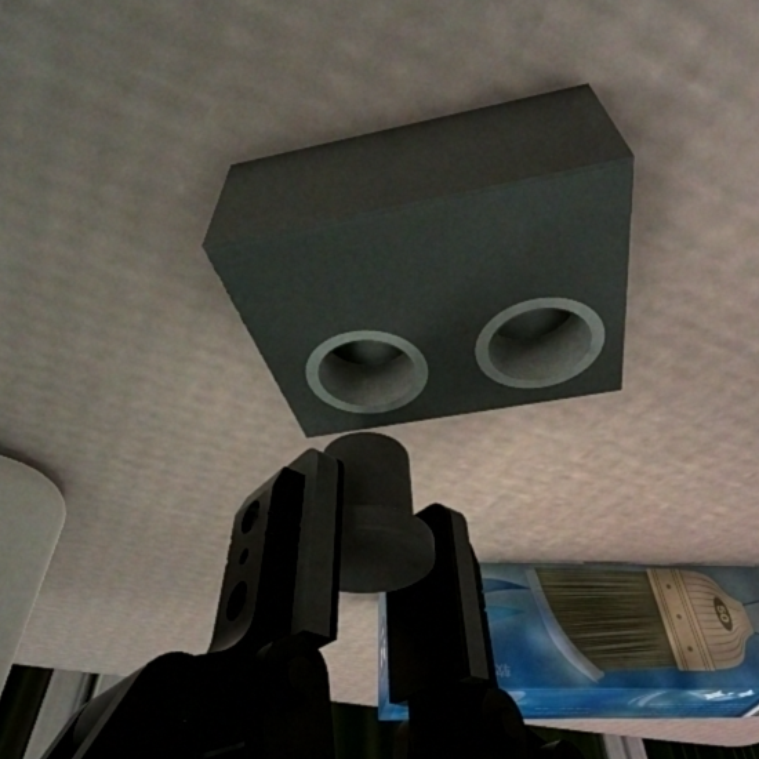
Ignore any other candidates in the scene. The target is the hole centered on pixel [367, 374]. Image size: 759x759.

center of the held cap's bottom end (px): [365, 455]
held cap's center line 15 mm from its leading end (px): [364, 511]
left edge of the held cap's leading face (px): [321, 455]
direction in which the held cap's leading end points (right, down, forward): [-0.01, -0.69, 0.72]
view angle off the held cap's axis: 55°
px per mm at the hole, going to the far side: 2.8
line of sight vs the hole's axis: 48°
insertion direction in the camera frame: [-0.01, -0.69, 0.72]
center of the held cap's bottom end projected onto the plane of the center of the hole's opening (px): [366, 415]
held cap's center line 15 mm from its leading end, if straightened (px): [364, 511]
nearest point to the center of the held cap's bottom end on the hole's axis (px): [366, 415]

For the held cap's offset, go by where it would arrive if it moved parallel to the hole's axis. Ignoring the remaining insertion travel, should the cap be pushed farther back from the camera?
No.

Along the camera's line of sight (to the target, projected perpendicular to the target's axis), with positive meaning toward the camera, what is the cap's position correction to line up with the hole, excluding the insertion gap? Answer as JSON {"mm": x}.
{"mm": 15.5}

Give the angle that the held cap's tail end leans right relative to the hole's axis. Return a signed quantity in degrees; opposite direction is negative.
0
